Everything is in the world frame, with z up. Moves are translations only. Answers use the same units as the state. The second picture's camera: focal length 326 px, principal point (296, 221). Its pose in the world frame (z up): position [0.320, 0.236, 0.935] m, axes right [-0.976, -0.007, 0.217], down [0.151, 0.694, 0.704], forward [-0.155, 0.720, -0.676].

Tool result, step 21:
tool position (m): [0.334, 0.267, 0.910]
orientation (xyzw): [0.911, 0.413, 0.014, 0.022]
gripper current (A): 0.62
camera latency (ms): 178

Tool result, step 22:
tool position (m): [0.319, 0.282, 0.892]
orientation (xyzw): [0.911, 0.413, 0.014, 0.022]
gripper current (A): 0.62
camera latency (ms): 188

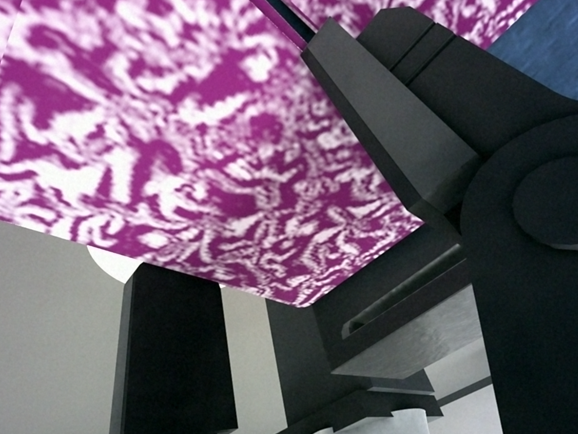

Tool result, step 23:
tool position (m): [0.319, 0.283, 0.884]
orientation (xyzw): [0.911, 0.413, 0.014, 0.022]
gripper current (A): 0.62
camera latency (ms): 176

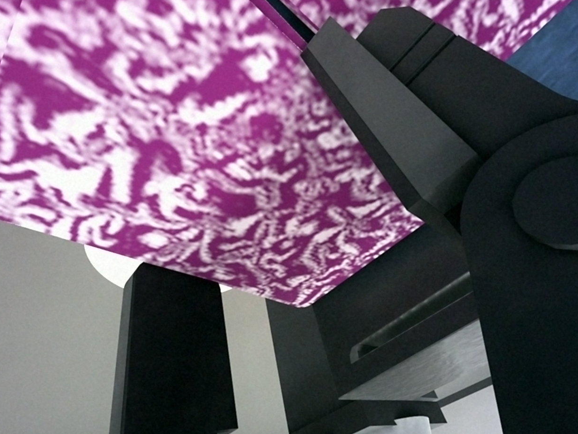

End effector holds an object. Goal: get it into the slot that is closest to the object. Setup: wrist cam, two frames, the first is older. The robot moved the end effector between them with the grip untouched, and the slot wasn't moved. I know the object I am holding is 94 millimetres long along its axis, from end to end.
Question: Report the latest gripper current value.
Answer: 0.62 A
